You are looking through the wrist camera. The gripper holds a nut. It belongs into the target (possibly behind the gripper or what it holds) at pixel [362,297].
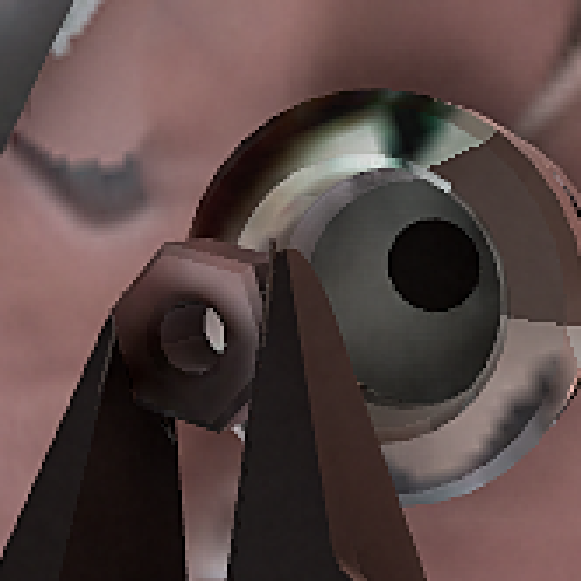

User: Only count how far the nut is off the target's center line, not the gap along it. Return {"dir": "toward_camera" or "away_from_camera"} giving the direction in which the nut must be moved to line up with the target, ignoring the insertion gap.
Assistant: {"dir": "toward_camera"}
